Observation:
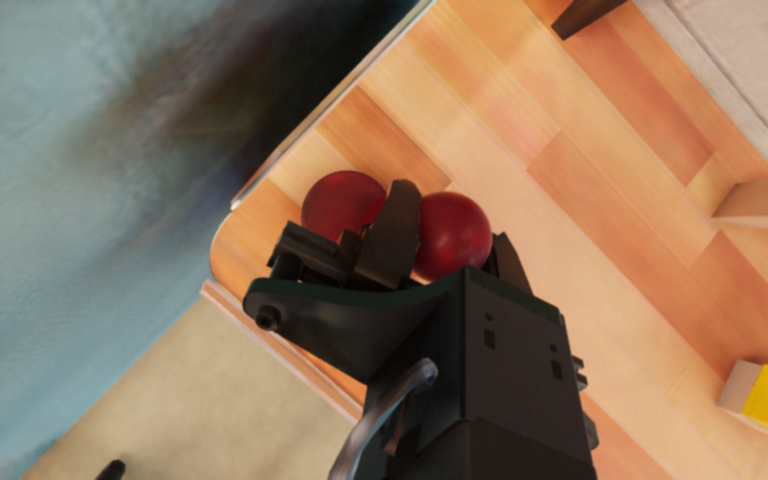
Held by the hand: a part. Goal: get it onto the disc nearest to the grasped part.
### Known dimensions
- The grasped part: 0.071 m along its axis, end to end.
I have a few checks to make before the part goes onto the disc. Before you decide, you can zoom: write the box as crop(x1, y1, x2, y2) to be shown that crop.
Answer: crop(230, 100, 520, 390)
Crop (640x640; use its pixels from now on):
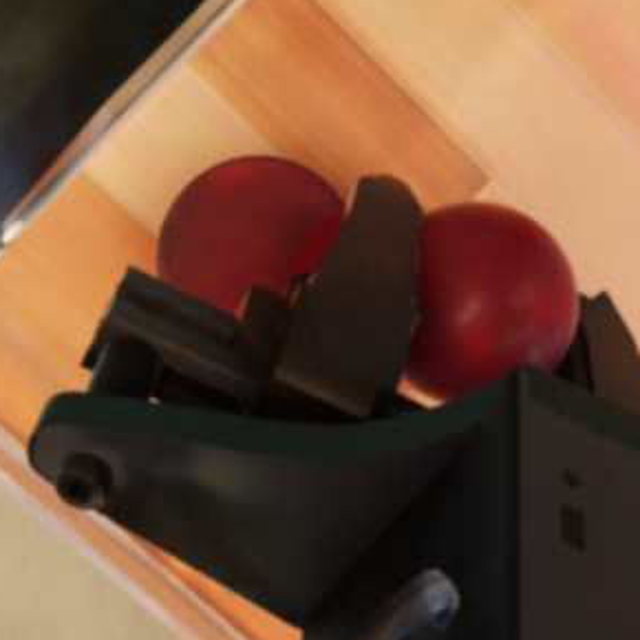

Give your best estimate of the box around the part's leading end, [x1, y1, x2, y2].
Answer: [280, 202, 472, 400]

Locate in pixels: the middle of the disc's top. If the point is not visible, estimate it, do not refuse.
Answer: [262, 258]

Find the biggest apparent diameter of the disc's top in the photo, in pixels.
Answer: 208 px

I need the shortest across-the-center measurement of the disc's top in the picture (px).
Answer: 204 px

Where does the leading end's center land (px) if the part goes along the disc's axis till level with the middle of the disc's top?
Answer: [377, 301]

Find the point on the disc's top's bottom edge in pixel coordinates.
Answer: [262, 363]

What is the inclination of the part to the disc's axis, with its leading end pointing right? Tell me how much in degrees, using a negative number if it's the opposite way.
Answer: 0

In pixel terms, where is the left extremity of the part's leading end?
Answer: [280, 301]

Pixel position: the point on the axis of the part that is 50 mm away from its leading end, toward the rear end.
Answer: [464, 304]

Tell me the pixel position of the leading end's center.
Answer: [378, 301]

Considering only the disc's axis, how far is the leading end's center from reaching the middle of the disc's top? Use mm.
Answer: Unclear from nearly end-on: about 0 to 16 mm. A look from the side would help.

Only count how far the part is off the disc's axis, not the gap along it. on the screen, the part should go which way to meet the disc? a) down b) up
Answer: b

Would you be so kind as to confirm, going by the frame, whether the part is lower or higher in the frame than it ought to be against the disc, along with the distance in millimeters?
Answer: Lower, 8.3 mm

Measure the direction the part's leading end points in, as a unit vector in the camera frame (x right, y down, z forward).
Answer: [-0.23, -0.02, 0.97]

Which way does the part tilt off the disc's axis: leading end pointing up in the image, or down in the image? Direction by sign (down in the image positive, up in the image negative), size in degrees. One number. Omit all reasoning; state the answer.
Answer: 0
